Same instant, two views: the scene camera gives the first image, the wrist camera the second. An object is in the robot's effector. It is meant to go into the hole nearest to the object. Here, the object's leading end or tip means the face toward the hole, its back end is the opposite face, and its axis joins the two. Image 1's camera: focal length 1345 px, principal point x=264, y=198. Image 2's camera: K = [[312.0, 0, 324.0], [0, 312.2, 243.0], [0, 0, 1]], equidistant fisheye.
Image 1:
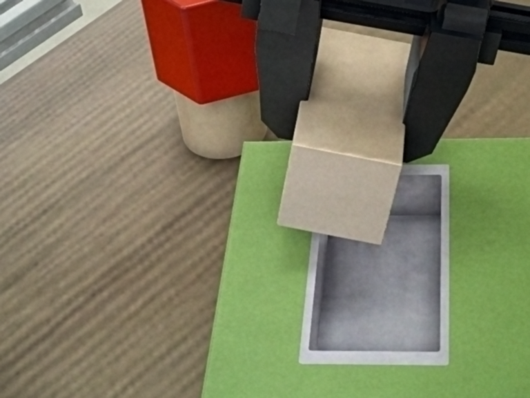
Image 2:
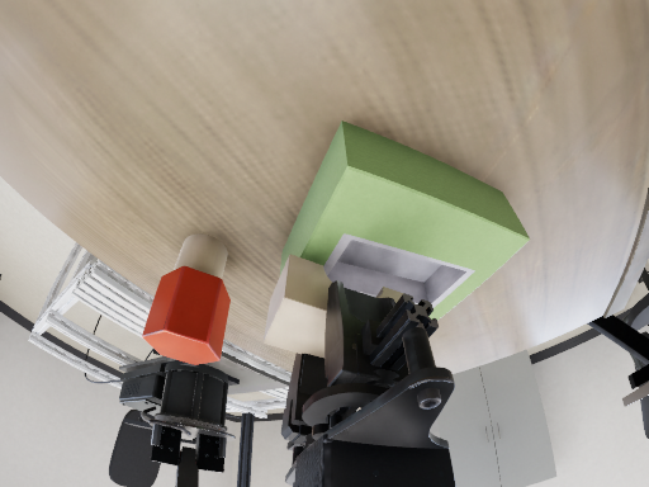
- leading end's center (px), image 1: x=338, y=169
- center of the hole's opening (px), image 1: x=378, y=257
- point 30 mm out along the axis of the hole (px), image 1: x=373, y=180
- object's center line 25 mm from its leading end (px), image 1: x=353, y=99
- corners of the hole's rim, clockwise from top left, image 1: x=325, y=175, x=441, y=174, x=439, y=351, x=308, y=350
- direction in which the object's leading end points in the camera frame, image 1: [-0.14, 0.78, 0.61]
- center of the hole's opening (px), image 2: x=397, y=278
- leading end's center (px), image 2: x=340, y=297
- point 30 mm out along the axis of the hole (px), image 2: x=406, y=330
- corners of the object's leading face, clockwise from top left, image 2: x=289, y=253, x=410, y=295, x=381, y=332, x=270, y=298
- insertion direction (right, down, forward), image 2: [-0.01, -0.73, 0.68]
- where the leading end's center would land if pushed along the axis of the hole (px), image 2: x=340, y=281
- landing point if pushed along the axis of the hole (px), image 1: x=340, y=193
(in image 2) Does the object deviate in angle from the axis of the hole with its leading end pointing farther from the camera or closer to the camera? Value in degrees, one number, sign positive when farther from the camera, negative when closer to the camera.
15
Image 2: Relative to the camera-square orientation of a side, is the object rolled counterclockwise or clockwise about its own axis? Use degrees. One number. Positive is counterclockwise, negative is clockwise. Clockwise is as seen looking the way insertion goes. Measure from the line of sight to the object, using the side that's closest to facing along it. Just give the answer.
-27
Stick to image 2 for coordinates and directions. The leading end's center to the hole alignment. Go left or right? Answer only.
right
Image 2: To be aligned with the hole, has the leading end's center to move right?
yes
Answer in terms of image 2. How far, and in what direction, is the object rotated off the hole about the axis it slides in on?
2 degrees clockwise
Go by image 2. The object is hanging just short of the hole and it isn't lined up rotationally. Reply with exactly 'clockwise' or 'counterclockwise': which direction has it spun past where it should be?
clockwise
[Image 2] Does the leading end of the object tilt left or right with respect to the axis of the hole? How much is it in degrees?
left, 1 deg
